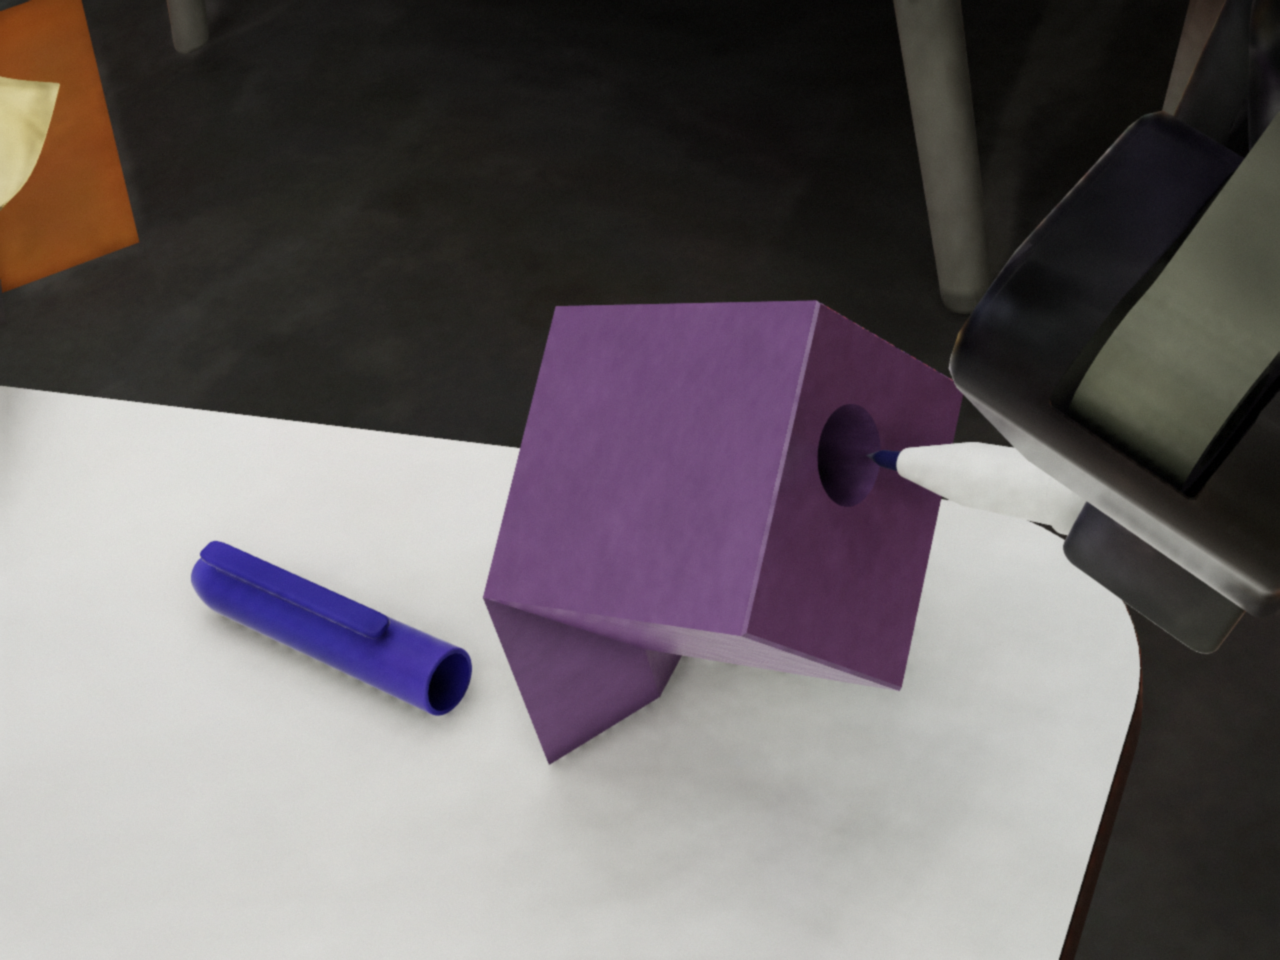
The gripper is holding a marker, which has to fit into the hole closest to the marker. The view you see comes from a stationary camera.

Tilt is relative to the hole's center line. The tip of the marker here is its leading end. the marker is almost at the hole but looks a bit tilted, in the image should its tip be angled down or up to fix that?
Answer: its tip should be angled down.
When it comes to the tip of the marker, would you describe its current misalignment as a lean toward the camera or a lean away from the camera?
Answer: Away
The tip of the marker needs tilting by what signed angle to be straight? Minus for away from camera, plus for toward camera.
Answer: +2°
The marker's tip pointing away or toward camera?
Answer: away
